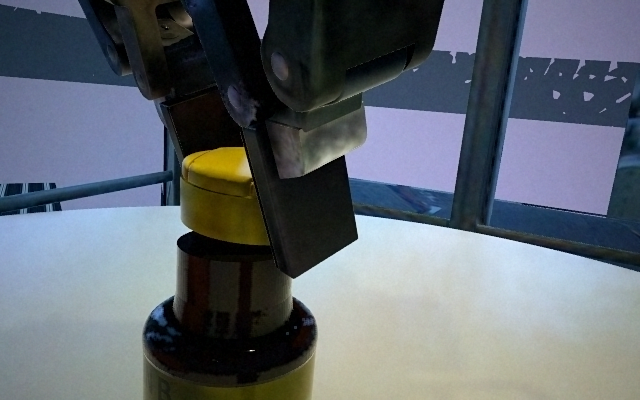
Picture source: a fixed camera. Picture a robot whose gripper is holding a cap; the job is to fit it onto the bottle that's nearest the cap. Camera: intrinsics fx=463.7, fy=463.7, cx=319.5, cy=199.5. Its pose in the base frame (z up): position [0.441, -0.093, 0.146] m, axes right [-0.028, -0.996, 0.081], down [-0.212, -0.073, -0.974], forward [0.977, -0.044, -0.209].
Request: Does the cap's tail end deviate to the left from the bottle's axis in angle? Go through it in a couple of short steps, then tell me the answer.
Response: Leading end at [255, 219]
10 mm back along its center line: [258, 183]
If it were straight, that would be at [257, 183]
The difference has a component of 1.1 px to the right
At about 3.74 px/mm, that's 1.1 / 3.74 = 0.3 mm
Its tail end leans asin(0.3 / 10) = 2° that way, so its leading end points to the left
Final answer: no
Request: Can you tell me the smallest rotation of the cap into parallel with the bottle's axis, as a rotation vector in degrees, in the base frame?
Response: [-2, 3, 0]
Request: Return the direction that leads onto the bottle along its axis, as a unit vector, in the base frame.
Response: [0.00, 0.00, -1.00]
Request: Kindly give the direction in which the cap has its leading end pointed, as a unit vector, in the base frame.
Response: [0.05, 0.04, -1.00]
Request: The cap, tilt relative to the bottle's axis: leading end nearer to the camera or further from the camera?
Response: further
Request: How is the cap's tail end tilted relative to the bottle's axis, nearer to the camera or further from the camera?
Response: nearer
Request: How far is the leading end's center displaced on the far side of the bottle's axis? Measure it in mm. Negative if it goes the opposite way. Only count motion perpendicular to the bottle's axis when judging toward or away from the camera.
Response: -1.1
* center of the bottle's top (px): [237, 242]
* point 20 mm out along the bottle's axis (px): [240, 171]
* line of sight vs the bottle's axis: 72°
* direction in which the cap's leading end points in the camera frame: [-0.12, 0.96, 0.26]
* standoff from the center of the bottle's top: 7.2 mm
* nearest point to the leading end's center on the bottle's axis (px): [238, 217]
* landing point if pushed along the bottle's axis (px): [253, 243]
